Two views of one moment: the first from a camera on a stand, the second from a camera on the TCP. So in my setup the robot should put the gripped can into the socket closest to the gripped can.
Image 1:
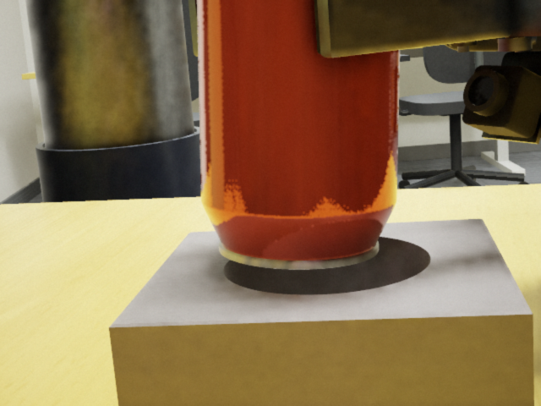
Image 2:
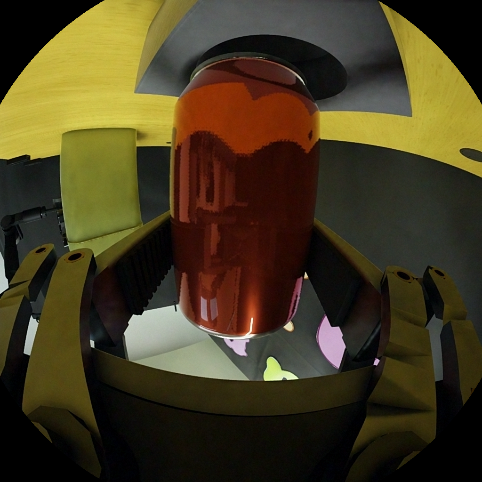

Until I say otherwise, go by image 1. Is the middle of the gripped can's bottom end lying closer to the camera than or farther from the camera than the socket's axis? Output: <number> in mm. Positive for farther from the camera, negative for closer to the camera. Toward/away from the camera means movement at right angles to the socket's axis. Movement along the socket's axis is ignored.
6.5

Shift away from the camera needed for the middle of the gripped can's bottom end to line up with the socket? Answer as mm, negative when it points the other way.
-6.5

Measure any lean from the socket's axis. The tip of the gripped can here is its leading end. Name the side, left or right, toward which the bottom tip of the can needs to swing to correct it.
right

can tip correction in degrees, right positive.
4

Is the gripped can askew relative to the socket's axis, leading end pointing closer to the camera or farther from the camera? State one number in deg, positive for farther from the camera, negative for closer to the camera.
-2

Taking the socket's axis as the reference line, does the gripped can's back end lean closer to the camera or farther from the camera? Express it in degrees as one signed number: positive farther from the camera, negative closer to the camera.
2
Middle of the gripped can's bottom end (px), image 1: (298, 249)
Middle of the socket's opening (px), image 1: (326, 261)
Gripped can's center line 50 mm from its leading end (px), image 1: (298, 99)
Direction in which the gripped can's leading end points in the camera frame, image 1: [0.01, 0.98, 0.18]
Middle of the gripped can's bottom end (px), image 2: (248, 83)
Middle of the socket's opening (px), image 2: (272, 77)
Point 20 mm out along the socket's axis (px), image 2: (269, 115)
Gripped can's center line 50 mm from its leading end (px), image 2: (243, 184)
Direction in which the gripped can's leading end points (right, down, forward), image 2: [0.05, -0.95, -0.31]
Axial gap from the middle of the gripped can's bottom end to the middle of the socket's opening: 3.0 mm
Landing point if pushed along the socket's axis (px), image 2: (248, 78)
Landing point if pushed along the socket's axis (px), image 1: (299, 257)

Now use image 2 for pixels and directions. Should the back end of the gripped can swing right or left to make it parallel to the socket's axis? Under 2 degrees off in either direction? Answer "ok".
ok

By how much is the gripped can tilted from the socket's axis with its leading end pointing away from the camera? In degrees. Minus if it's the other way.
4

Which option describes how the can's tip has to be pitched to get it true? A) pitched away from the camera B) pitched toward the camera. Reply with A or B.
B
